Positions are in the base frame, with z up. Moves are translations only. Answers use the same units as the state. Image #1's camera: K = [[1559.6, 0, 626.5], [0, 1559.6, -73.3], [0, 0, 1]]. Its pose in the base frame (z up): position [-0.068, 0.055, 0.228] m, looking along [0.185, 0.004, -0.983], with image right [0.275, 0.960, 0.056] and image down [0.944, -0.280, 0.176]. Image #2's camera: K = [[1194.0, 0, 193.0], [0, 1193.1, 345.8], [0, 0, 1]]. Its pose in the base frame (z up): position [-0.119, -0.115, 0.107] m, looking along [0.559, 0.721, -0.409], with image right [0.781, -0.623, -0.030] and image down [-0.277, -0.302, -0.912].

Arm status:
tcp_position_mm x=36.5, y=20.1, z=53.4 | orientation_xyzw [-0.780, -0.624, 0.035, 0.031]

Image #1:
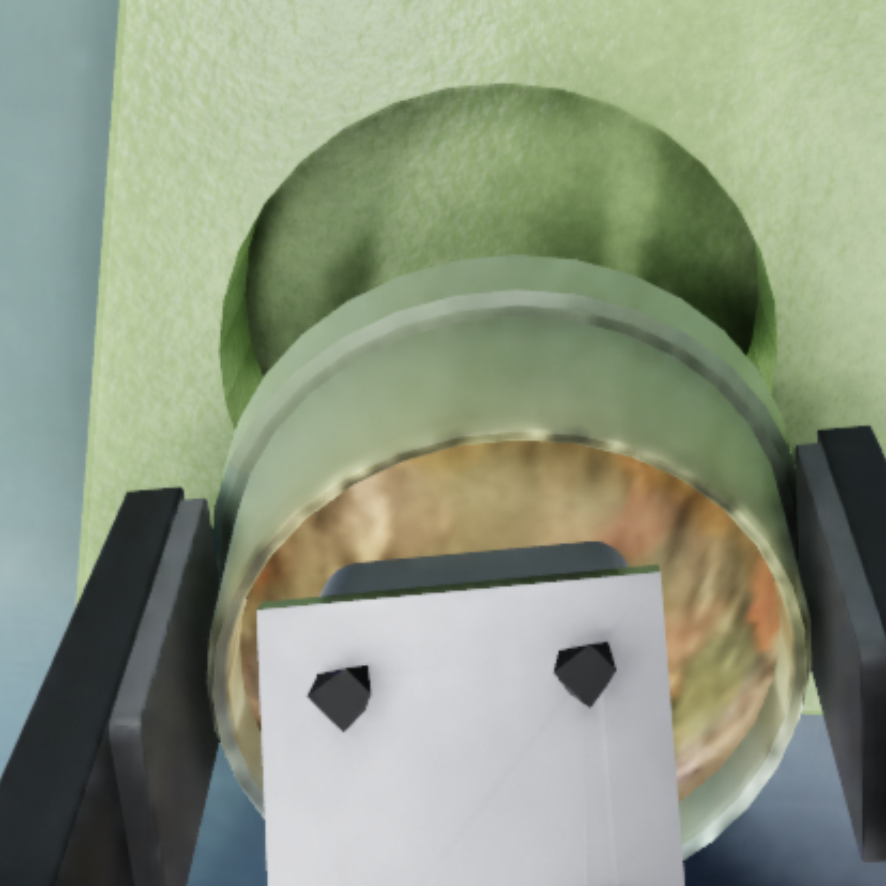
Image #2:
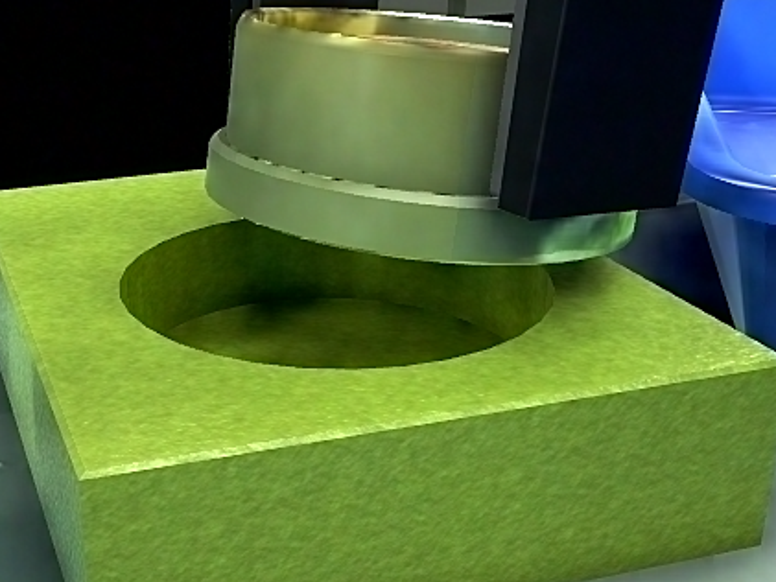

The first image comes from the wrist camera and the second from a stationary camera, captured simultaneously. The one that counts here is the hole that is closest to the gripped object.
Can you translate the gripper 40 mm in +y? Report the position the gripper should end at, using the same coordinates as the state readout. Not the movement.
x=36.5, y=60.1, z=53.4
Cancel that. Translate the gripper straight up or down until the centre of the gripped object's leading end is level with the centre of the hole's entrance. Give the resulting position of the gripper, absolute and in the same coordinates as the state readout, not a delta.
x=36.5, y=20.1, z=43.8
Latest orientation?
[-0.780, -0.624, 0.035, 0.031]
